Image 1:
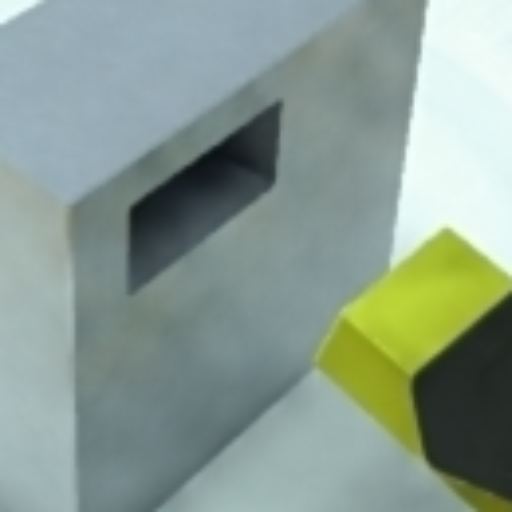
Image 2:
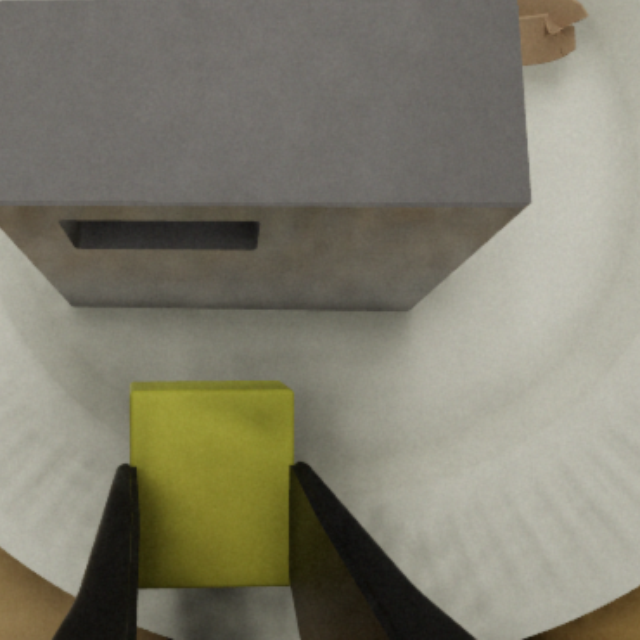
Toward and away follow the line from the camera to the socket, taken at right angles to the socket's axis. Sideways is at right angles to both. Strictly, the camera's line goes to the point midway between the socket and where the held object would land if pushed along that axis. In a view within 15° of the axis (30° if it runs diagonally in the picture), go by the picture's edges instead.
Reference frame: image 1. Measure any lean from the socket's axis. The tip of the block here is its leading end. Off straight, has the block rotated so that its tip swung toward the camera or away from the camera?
Toward the camera
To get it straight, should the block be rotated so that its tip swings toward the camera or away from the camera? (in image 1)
Away from the camera
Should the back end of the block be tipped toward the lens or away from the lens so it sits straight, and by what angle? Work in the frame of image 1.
Toward the lens, 11°
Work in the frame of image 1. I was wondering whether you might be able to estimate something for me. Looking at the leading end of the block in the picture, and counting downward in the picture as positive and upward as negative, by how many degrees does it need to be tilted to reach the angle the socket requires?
+9°
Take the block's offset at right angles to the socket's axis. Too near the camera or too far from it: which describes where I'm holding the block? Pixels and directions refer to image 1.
Too far from it.
